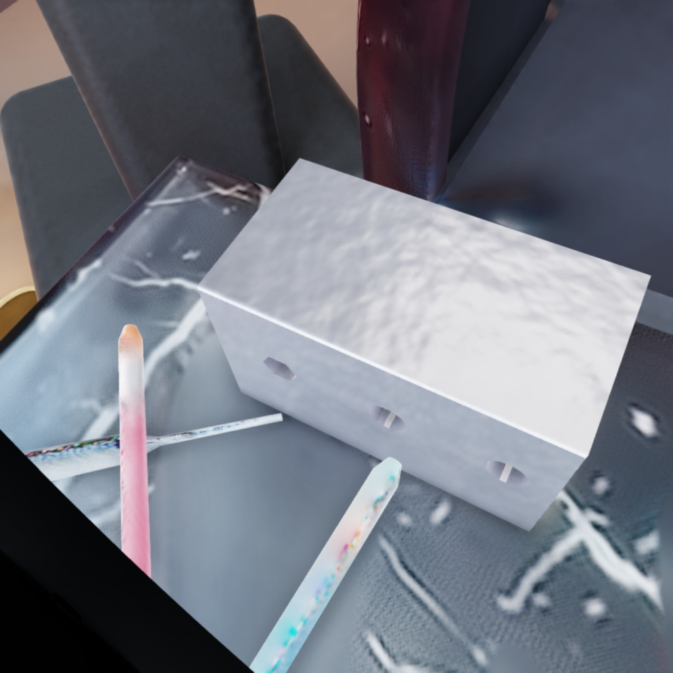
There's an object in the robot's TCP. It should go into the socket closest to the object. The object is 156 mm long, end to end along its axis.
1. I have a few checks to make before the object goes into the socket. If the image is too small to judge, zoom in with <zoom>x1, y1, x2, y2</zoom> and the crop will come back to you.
<zoom>330, 370, 540, 580</zoom>
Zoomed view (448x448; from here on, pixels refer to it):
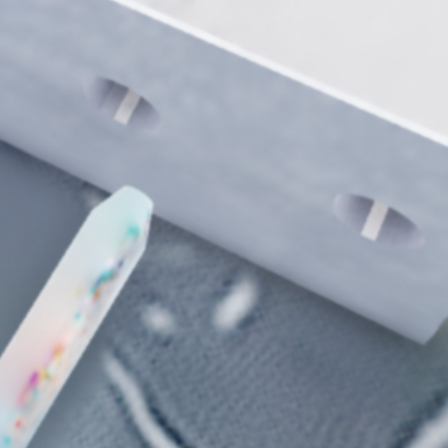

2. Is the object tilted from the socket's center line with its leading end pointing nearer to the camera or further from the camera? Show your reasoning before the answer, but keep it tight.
If it were straight, the object would be seen about 71° from end-on
It's seen about 69° from end-on
Its tail end leans 71 - 69 = 2° nearer to the camera, so its leading end points further from the camera
Answer: Further

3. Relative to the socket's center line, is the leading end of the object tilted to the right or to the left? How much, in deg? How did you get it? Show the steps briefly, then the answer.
Leading end at [137, 196]
20 mm back along its center line: [46, 346]
If it were straight, that would be at [57, 354]
The difference has a component of 13.3 px to the left
At about 9.44 px/mm, that's 13.3 / 9.44 = 1.4 mm
Its tail end leans asin(1.4 / 20) = 4° that way, so its leading end points to the right
Answer: Right, 4°

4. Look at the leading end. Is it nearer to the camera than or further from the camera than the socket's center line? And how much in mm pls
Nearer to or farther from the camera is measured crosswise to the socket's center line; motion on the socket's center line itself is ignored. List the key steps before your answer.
Leading end at [137, 196], socket at [119, 103]
Gap along the axis ≈ 9.8 mm
Pushed straight in, it lands at [173, 126]
Its miss has a component of 5.3 px nearer to the camera
Scale that way ≈ 3.2 px/mm
Offset = 5.3 / 3.2 = 1.7 mm
Answer: Nearer, 1.7 mm
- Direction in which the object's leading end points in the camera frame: [0.53, -0.71, 0.46]
